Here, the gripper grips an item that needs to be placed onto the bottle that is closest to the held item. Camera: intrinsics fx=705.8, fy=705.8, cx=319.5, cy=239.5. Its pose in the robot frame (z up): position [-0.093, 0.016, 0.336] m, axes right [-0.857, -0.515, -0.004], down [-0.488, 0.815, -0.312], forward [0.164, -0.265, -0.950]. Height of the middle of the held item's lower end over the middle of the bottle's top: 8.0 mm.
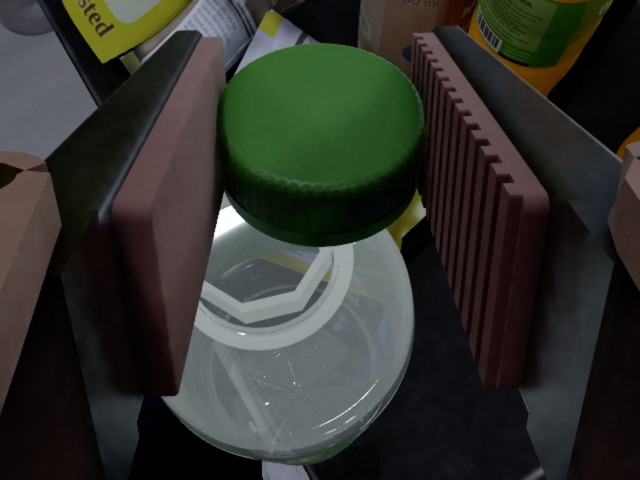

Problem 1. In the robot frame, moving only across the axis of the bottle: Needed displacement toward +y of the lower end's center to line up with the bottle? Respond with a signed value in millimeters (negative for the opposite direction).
12.4
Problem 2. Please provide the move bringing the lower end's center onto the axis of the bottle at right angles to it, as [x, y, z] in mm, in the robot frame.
[4.3, 12.4, 0.0]
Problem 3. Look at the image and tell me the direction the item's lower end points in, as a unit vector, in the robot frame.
[-0.15, 0.26, -0.95]
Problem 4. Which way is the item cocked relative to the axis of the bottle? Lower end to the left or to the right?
left
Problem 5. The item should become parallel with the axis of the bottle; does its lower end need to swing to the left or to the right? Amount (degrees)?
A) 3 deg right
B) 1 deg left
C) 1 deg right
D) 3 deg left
A
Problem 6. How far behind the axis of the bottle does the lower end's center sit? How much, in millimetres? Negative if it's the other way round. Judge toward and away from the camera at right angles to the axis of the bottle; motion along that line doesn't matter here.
6.9
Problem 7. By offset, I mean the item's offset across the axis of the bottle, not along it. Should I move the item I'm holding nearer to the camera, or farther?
I should move it nearer.
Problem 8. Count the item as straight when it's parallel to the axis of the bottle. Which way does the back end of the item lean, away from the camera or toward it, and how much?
Away from the camera, 17 degrees.
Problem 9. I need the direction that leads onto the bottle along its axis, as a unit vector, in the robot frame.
[0.00, 0.00, -1.00]
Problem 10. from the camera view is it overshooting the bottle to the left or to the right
to the right
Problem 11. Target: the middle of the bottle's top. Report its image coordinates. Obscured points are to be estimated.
[254, 237]
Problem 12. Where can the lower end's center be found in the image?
[320, 166]
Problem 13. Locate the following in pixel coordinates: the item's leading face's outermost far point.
[306, 97]
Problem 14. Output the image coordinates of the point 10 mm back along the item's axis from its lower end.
[320, 116]
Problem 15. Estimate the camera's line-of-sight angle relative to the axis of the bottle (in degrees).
19 deg
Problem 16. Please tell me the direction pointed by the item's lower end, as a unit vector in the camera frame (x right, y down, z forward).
[0.00, 0.58, 0.81]
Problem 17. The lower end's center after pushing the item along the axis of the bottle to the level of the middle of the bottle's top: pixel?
[320, 186]
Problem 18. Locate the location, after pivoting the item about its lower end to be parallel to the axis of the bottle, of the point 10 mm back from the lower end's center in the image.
[319, 135]
